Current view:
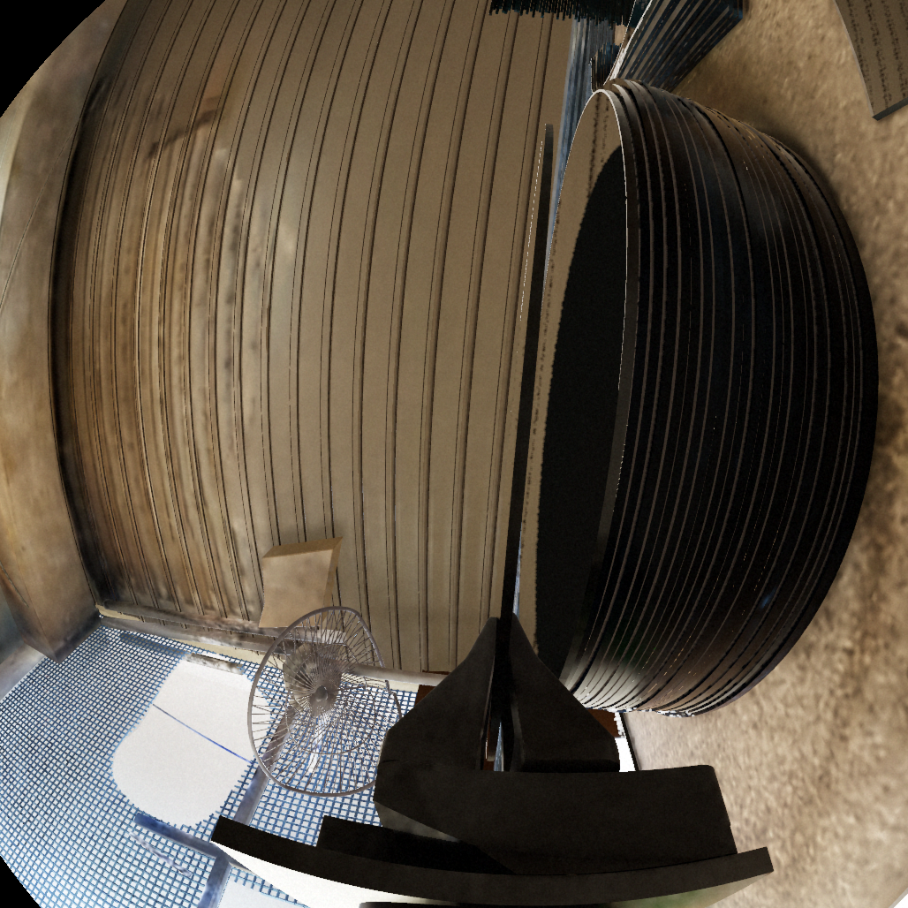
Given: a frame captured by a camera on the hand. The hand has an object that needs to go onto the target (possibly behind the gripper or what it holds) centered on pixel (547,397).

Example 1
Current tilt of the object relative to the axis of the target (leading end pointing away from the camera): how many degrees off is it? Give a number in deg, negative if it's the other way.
0
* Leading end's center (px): (514, 441)
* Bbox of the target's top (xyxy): [519, 89, 625, 710]
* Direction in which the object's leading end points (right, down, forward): [0.99, 0.09, 0.06]
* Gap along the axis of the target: 15.3 mm
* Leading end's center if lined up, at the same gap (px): (518, 394)
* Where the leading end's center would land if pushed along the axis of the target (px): (543, 444)
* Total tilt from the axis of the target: 0 deg
